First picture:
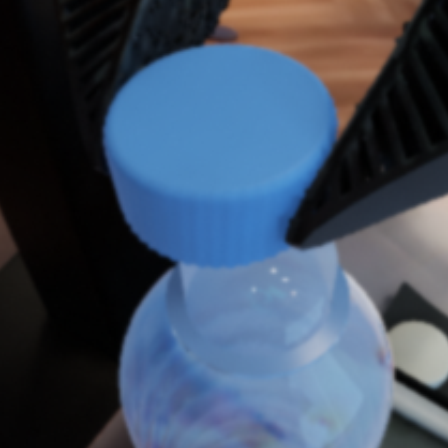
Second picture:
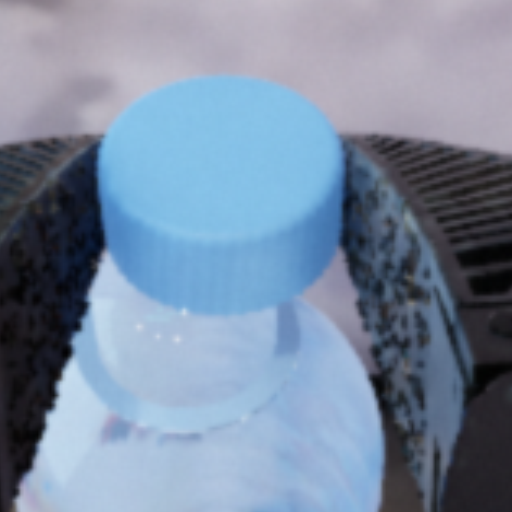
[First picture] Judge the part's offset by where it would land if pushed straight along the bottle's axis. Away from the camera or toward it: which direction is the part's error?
Away from the camera.

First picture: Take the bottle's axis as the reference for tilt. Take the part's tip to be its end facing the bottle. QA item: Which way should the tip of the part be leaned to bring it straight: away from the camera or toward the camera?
The tip should be leaned 4° toward the camera.

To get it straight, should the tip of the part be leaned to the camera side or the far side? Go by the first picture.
Lean it 4° to the camera side.

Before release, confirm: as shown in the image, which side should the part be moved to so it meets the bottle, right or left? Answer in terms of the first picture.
Right
